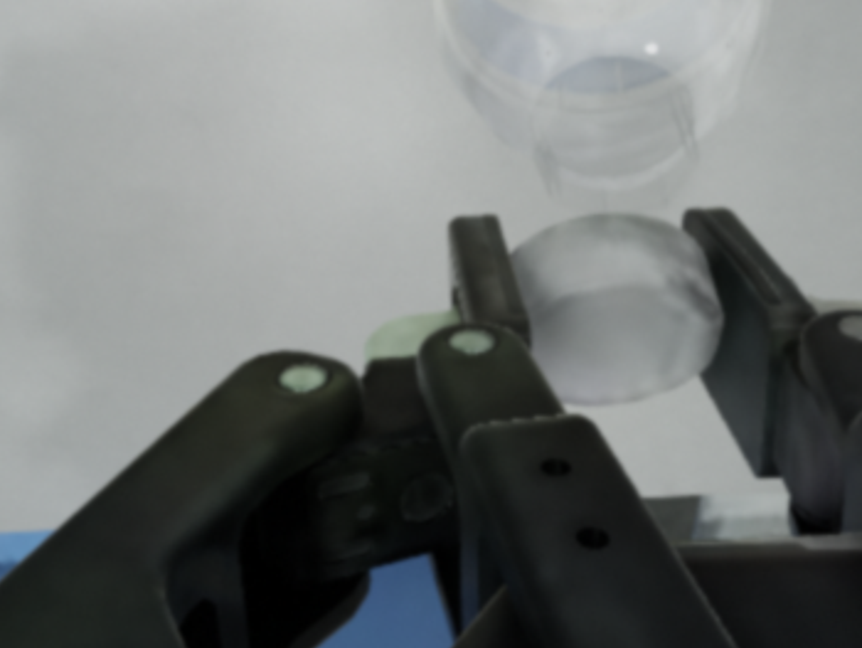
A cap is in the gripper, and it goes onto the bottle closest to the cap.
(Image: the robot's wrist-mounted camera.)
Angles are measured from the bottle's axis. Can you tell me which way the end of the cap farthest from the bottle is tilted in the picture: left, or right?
Right
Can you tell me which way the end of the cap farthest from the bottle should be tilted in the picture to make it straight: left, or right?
Left
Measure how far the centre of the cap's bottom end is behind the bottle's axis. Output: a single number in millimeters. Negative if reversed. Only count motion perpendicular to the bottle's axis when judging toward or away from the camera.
+8
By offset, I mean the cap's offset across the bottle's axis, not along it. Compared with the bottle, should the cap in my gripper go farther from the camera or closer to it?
It should go closer to the camera.
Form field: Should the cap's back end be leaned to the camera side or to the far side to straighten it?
The back end should be leaned 11.9° to the camera side.
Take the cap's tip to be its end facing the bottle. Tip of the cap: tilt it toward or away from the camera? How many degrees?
Away, 11.9°
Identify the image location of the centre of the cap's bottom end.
(598, 278)
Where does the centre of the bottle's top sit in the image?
(615, 158)
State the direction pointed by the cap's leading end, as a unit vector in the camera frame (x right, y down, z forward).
[-0.02, -0.71, 0.71]
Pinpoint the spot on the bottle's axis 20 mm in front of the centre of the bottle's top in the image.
(624, 246)
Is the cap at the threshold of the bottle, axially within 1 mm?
No
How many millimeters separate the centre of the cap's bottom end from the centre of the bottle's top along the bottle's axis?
17 mm
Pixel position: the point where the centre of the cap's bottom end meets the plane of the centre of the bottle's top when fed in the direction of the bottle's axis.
(592, 204)
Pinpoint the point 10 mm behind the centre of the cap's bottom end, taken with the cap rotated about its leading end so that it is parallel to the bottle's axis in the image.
(602, 328)
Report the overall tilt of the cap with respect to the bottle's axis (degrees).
13.3
